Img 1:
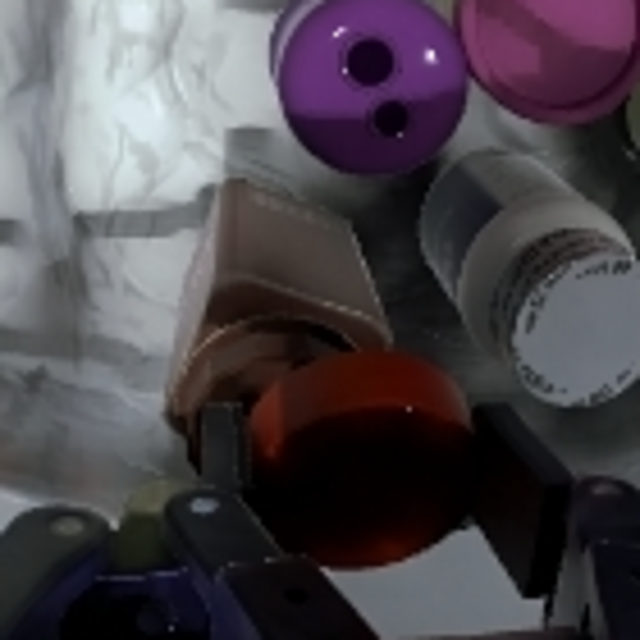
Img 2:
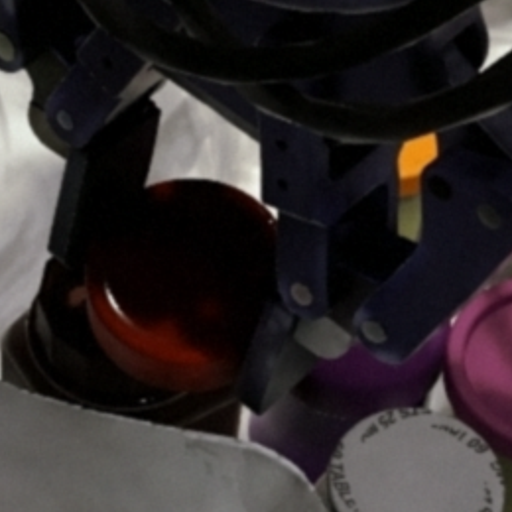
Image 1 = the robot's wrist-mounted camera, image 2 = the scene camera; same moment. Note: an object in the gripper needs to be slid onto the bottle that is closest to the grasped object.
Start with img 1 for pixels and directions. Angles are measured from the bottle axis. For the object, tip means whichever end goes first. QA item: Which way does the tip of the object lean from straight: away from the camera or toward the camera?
The tip leans 10° toward the camera.

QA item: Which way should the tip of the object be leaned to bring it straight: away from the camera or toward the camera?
The tip should be leaned 10° away from the camera.

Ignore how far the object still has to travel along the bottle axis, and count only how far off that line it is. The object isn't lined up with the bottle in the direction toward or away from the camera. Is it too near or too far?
Too near

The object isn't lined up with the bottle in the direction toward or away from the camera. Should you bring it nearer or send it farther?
Farther

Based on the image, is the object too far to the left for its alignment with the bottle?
No

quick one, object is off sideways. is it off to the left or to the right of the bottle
to the right
